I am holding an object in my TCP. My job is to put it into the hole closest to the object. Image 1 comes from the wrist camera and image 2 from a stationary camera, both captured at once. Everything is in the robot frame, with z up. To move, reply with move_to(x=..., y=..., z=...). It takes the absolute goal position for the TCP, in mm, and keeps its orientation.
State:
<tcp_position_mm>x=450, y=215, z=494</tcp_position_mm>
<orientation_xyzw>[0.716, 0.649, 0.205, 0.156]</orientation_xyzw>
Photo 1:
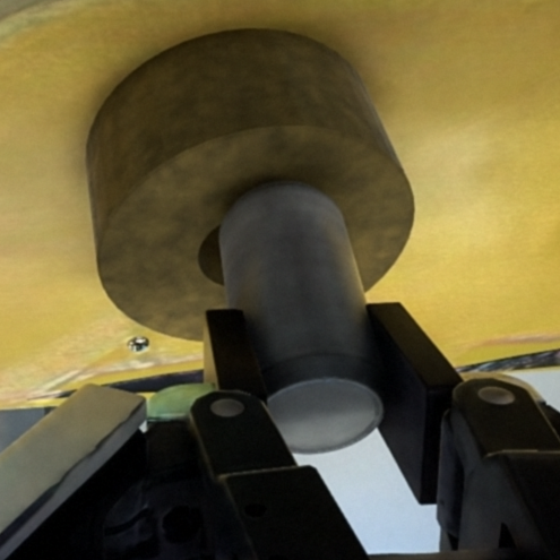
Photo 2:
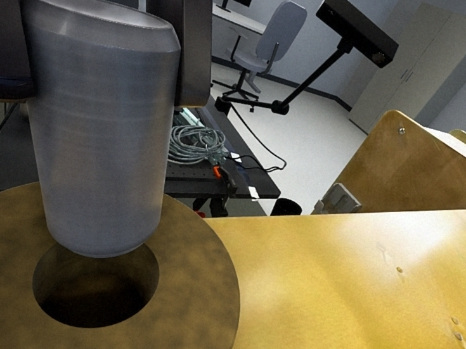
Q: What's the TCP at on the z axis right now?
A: 494

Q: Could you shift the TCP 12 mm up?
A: move_to(x=450, y=215, z=506)
